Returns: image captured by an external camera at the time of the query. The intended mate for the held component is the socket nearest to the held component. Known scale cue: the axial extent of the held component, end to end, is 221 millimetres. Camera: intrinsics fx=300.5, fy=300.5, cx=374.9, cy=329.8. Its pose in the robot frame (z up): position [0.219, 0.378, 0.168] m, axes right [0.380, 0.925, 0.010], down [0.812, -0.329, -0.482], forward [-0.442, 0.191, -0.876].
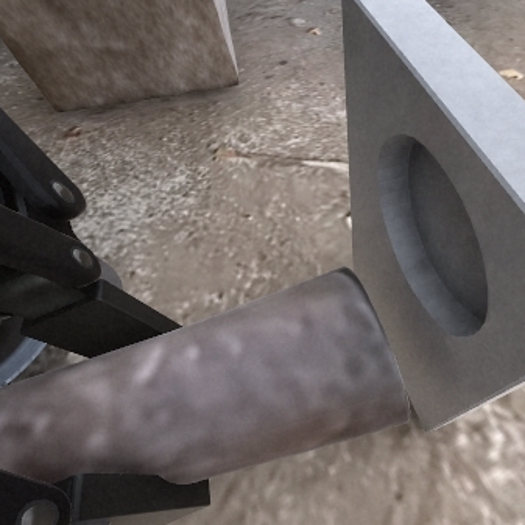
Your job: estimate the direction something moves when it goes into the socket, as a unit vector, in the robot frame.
[0.00, 1.00, 0.00]
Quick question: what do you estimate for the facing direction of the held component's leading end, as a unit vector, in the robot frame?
[0.01, 1.00, 0.01]
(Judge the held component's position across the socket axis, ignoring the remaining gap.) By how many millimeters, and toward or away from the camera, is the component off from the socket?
24.0 mm away from the camera.
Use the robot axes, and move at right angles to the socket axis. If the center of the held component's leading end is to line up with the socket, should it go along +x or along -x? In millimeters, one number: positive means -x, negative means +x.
7.4
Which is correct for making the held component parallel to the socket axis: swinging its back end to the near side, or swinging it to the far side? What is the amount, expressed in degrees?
1 degree to the near side
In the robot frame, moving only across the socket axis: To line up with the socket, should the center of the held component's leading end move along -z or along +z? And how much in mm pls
32.9 mm +z
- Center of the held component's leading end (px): (374, 339)
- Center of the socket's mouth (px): (420, 238)
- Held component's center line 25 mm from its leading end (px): (301, 365)
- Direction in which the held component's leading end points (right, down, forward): [0.93, -0.33, 0.18]
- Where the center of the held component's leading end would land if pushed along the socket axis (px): (416, 324)
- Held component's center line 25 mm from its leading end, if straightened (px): (301, 366)
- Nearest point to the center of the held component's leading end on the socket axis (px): (364, 255)
